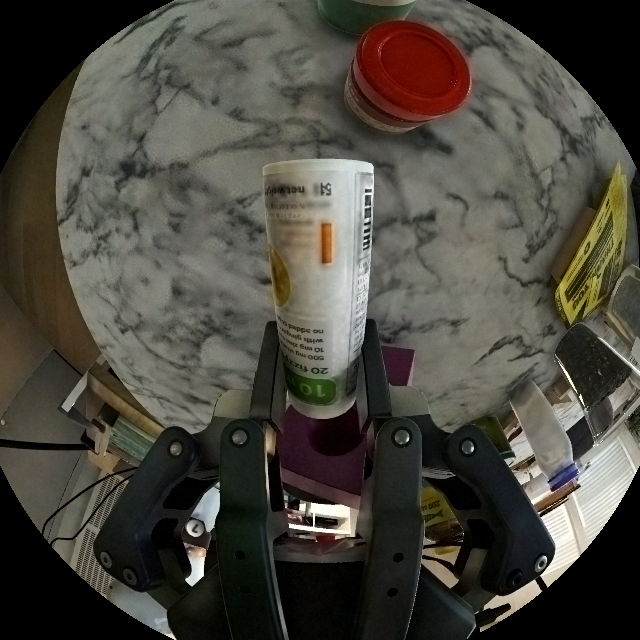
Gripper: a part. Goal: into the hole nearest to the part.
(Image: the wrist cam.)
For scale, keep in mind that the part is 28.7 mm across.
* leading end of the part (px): (322, 390)
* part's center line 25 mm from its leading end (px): (321, 343)
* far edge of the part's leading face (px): (316, 367)
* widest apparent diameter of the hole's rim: 60 px
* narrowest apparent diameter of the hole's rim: 50 px
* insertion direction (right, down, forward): [0.19, 0.82, 0.54]
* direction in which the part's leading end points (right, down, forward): [0.02, 0.84, 0.54]
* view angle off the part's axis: 40°
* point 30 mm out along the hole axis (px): (325, 393)
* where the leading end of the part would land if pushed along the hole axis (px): (333, 429)
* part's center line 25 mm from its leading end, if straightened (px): (309, 345)
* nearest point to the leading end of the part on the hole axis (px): (324, 390)

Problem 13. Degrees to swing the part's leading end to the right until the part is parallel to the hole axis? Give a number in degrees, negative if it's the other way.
10

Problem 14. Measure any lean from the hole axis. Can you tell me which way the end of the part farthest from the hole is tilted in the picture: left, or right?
Right
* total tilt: 10°
